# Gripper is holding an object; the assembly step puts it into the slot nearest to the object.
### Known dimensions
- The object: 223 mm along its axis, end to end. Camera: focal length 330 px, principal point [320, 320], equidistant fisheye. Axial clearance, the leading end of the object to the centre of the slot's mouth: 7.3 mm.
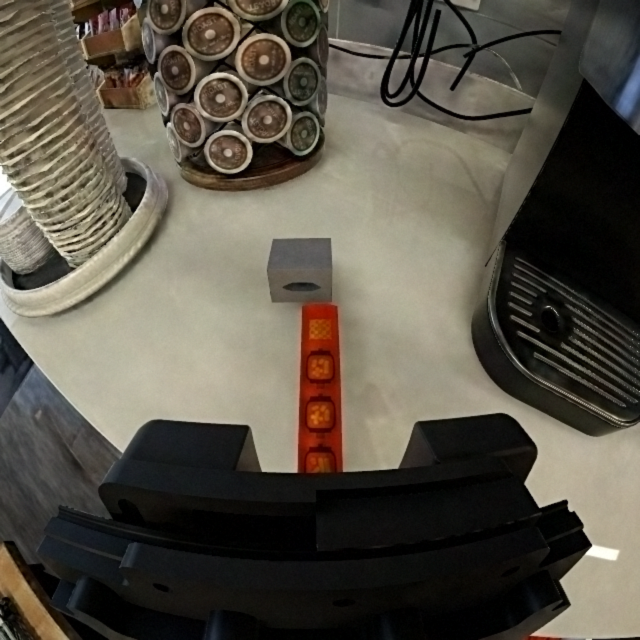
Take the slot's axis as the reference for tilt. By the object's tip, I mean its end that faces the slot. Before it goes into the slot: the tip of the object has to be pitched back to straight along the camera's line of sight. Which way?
Away from the lens
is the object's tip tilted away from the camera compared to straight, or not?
no
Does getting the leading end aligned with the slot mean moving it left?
yes
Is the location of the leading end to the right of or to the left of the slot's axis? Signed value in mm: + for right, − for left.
+11.6
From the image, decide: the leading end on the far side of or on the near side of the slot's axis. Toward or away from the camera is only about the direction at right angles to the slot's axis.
far side
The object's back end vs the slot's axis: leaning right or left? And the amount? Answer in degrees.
1° right
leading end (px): [319, 305]
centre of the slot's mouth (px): [301, 286]
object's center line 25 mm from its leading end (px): [319, 340]
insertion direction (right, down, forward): [0.00, -0.73, 0.69]
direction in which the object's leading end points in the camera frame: [0.00, -0.84, 0.54]
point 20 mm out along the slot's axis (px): [300, 309]
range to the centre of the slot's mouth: 20.7 cm
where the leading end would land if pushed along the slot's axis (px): [319, 297]
